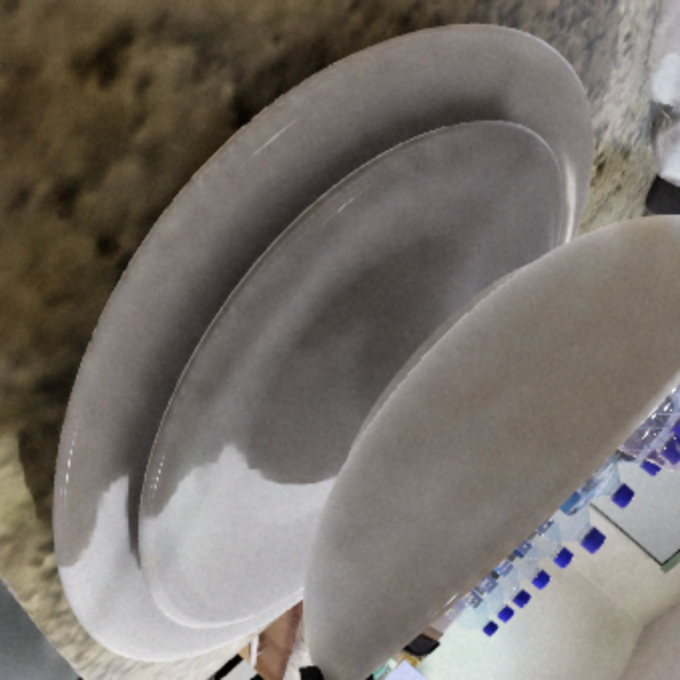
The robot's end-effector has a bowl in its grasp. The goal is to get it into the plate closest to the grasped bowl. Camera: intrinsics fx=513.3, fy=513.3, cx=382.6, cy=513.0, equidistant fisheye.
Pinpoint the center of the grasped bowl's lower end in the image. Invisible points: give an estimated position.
(463, 382)
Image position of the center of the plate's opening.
(399, 411)
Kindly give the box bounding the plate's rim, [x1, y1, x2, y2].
[161, 141, 557, 618]
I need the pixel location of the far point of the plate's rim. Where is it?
(452, 438)
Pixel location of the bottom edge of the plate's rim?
(254, 612)
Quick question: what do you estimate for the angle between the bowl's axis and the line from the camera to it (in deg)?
75 degrees
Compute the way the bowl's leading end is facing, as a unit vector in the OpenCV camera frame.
[-0.66, -0.72, 0.20]
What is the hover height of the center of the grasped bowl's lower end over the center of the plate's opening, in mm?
13.0 mm
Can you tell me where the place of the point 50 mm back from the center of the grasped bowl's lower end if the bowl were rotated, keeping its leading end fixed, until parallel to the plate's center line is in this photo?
(576, 469)
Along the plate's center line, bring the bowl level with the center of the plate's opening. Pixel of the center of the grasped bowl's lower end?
(435, 362)
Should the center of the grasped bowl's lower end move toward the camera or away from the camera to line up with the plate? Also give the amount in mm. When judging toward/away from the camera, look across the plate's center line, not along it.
Can't tell exactly from this view: somewhere between 2.0 mm toward and 8.0 mm away. A closer look or another angle would help.
